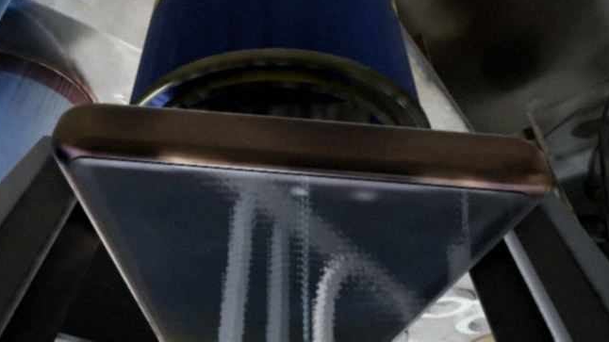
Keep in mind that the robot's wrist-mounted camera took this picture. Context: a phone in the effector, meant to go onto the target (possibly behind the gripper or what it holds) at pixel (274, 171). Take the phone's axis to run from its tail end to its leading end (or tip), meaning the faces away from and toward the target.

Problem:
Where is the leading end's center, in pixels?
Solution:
(275, 288)

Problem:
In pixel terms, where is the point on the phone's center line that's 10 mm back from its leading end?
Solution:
(273, 323)

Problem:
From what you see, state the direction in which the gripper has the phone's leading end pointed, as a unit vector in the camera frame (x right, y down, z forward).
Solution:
[0.06, -0.80, 0.60]

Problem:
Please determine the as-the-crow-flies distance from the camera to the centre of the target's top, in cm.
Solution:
16.6 cm

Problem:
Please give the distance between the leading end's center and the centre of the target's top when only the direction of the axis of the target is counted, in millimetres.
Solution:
42.8 mm

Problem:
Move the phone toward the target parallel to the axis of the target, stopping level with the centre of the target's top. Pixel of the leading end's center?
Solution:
(275, 169)

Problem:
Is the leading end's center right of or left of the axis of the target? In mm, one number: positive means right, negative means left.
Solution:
+0.4

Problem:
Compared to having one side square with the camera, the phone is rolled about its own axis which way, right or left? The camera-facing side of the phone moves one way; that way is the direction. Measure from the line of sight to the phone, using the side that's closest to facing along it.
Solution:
right

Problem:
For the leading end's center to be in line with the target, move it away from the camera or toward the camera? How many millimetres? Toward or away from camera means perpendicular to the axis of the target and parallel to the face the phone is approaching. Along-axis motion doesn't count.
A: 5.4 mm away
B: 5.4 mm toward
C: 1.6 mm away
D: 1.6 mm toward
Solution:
C

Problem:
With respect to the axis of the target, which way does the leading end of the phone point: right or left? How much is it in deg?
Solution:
right, 3°

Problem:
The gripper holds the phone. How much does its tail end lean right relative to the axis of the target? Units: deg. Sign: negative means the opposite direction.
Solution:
-3

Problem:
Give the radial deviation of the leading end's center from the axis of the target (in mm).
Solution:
1.7 mm
